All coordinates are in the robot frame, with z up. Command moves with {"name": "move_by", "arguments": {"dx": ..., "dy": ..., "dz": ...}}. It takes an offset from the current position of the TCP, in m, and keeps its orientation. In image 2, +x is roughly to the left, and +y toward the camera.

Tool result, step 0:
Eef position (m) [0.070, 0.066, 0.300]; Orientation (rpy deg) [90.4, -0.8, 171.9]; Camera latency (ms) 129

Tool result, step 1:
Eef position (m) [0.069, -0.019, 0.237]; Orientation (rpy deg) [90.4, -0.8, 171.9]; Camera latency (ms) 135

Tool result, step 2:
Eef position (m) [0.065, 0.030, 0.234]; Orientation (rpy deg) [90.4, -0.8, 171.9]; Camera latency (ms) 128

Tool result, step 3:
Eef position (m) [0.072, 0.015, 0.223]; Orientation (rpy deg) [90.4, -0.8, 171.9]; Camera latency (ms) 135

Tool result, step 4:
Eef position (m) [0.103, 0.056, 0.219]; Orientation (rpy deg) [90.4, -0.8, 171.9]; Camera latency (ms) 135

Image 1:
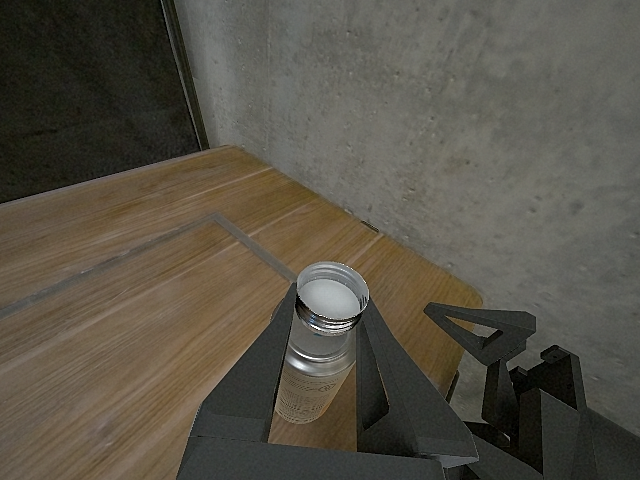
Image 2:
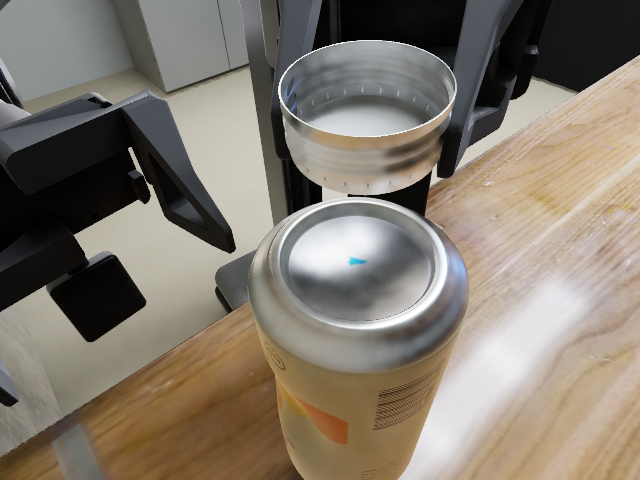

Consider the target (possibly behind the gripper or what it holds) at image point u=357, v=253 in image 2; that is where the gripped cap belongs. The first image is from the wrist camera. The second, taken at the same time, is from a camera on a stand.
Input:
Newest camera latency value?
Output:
135 ms
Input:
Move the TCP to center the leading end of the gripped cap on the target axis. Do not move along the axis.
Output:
{"name": "move_by", "arguments": {"dx": 0.000, "dy": 0.008, "dz": 0.000}}
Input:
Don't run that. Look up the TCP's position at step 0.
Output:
[0.070, 0.066, 0.300]
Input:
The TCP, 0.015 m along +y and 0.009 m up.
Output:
{"name": "move_by", "arguments": {"dx": 0.000, "dy": 0.015, "dz": 0.009}}
